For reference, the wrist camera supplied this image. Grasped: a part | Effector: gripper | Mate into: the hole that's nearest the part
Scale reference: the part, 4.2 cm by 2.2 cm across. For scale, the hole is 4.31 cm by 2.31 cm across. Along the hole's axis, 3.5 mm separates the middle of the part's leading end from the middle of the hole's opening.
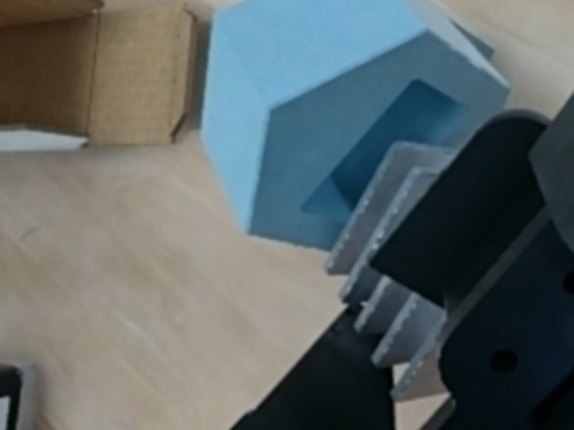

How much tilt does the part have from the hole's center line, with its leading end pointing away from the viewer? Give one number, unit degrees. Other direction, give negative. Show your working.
Leading end at (391, 209)
10 mm back along its center line: (408, 235)
If it were straight, that would be at (408, 236)
The difference has a component of 1.0 px toward the viewer
At about 2.17 px/mm, that's 1.0 / 2.17 = 0.5 mm
Its tail end leans asin(0.5 / 10) = 3° that way, so its leading end points away from the viewer
=> 3
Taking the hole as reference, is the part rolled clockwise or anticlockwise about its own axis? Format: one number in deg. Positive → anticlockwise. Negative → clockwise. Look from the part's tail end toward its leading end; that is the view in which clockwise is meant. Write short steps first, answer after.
Across its leading end, its midline runs from (355, 268) to (429, 144)
Matched to the hole, that would run from (340, 267) to (443, 148)
So it's rolled about 14° anticlockwise
=> 14
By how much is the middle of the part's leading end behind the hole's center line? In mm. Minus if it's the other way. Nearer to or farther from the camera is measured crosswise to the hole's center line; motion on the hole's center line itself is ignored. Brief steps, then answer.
Leading end at (391, 209), hole at (387, 158)
Gap along the axis ≈ 3.5 mm
Pushed straight in, it lands at (385, 200)
Its miss has a component of 33.9 px away from the viewer
Scale that way ≈ 2.42 px/mm
Offset = 33.9 / 2.42 = 14.0 mm
=> 14.0
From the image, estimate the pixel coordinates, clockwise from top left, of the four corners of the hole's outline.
(415, 76), (471, 109), (363, 228), (296, 210)
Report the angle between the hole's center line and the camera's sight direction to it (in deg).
51 degrees
